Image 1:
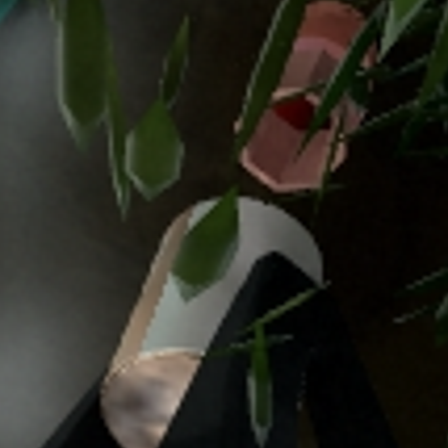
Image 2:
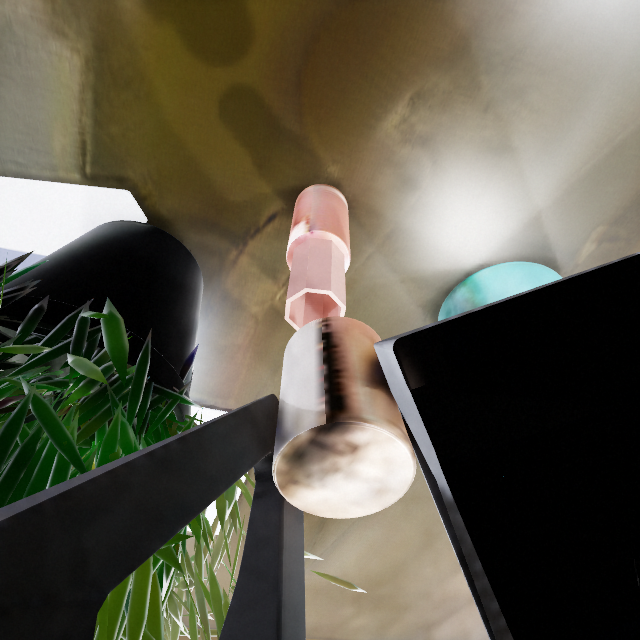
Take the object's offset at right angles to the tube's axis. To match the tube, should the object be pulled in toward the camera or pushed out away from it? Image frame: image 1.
Pulled in

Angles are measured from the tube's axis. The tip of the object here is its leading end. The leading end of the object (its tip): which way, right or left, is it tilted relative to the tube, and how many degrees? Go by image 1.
Left, 4°

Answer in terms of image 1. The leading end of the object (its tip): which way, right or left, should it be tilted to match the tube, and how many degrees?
Right, 4°

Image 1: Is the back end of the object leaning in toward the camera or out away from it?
away
